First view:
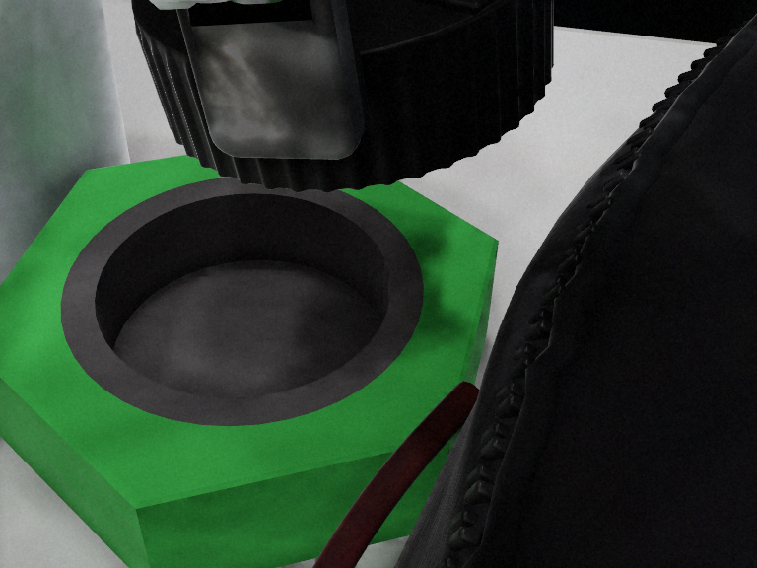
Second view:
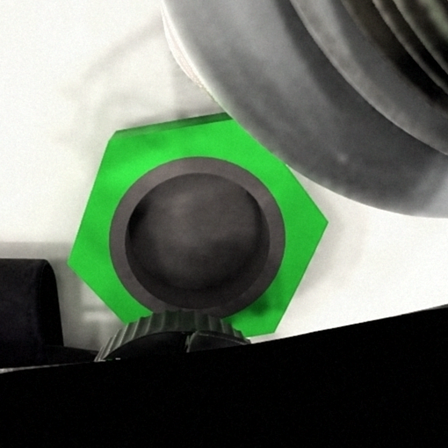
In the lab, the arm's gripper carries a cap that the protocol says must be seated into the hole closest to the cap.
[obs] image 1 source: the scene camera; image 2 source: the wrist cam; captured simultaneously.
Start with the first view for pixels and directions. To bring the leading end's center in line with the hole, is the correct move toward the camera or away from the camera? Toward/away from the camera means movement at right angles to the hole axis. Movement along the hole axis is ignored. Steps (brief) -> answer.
The first view: leading end at [358, 79], hole at [244, 285]
The second view: leading end at [178, 392], hole at [197, 244]
Let g be the gap along the axis, d the offset away from the first view's camera, and s the offset to the right in the first view
s ≈ 25.1 mm
In the first view it looks 34.5 mm out along the axis: 0.73 g + 0.68 d - 0.05 s = 34.5
In the second view it looks -13.8 mm across the axis (right is positive): 0.94 d + 0.35 s = -13.8
Solving: g = 71.4 mm, d = -24.0 mm
=> away
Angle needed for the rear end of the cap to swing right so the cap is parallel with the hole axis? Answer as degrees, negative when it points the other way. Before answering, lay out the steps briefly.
Leading end at [358, 79]
10 mm back along its center line: [350, 27]
If it were straight, that would be at [358, 28]
The difference has a component of 8.5 px left
At about 5.84 px/mm, that's 8.5 / 5.84 = 1.5 mm
Its rear end leans asin(1.5 / 10) = 9° that way, so its leading end points right
=> 9
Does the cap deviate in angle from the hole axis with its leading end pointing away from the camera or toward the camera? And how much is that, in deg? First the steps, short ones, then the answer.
Leading end at [358, 79]
10 mm back along its center line: [350, 27]
If it were straight, that would be at [358, 28]
The difference has a component of 1.8 px away from the camera
At about 3.01 px/mm, that's 1.8 / 3.01 = 0.6 mm
Its rear end leans asin(0.6 / 10) = 3° that way, so its leading end points toward the camera
=> 3° toward
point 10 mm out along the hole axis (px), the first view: [241, 254]
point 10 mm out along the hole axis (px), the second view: [198, 252]
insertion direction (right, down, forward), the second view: [0.04, -0.27, 0.96]
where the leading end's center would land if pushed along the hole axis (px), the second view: [177, 306]
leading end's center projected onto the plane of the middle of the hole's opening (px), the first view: [356, 354]
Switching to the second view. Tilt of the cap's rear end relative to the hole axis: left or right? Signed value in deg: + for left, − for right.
0
